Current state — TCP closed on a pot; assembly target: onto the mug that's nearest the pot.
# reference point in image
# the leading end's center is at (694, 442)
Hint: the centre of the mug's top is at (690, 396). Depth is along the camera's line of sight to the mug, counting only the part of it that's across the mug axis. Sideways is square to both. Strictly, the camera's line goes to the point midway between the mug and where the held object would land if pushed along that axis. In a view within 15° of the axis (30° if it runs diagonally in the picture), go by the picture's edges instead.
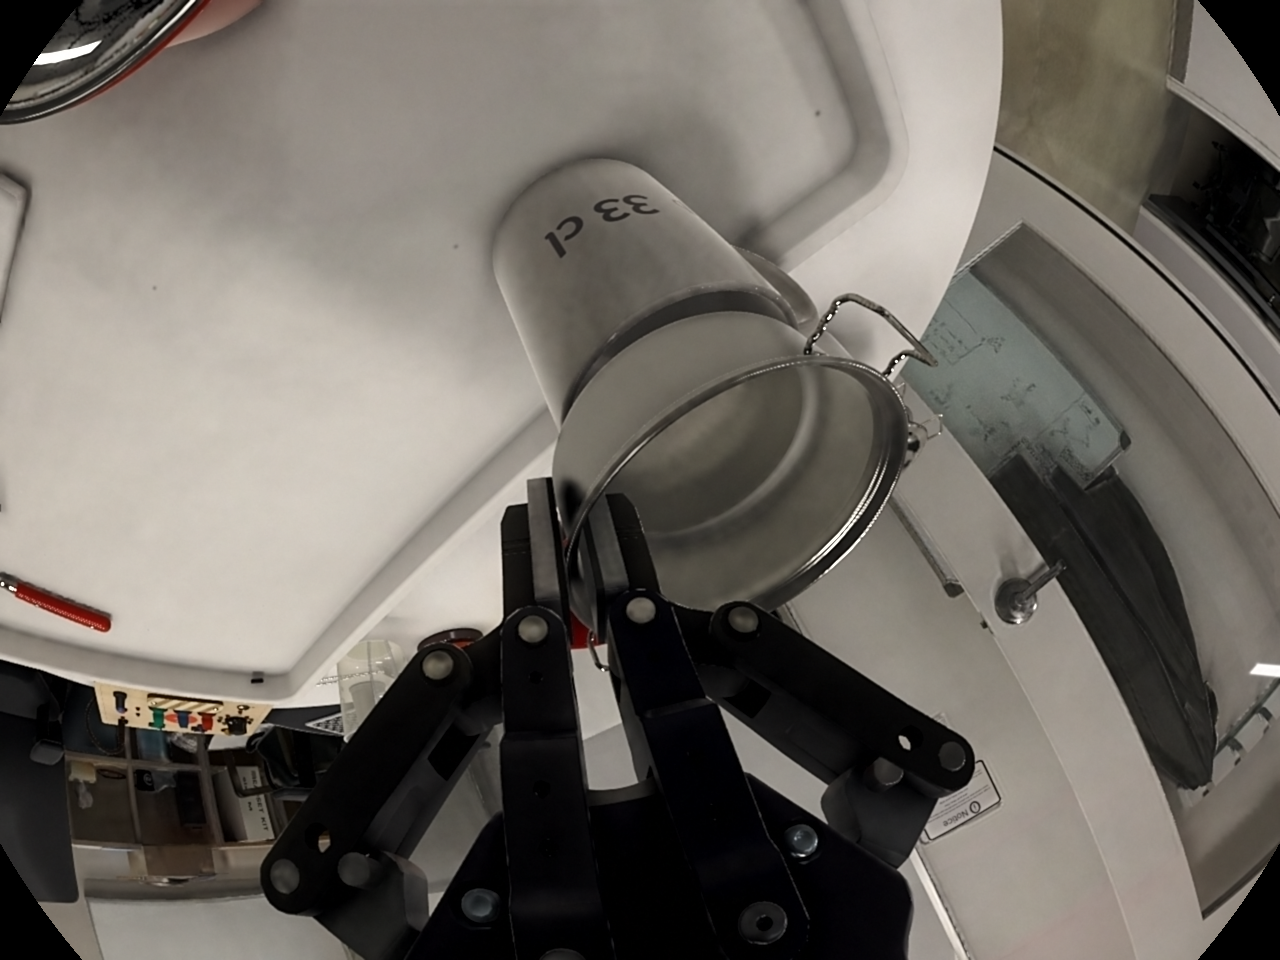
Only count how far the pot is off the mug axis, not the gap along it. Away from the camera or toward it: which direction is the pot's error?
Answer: Away from the camera.
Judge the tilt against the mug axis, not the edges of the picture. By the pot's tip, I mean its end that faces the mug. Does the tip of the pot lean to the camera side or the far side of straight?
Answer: It leans to the far side, by 12°.
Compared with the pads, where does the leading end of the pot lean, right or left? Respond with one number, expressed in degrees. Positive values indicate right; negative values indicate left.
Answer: -8
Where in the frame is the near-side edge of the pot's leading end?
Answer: (626, 344)
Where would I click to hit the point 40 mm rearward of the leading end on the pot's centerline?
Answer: (760, 538)
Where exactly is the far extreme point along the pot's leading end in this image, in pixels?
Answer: (739, 508)
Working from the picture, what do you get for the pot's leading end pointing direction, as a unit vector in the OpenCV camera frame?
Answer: [-0.35, -0.65, 0.68]
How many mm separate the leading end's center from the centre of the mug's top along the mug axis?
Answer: 11.5 mm
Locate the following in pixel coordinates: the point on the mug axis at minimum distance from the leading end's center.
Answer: (707, 422)
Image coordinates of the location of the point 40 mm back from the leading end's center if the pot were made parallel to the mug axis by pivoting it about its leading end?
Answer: (760, 553)
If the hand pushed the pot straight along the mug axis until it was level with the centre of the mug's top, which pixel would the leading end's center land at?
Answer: (678, 415)
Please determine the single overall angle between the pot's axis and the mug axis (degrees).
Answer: 12°
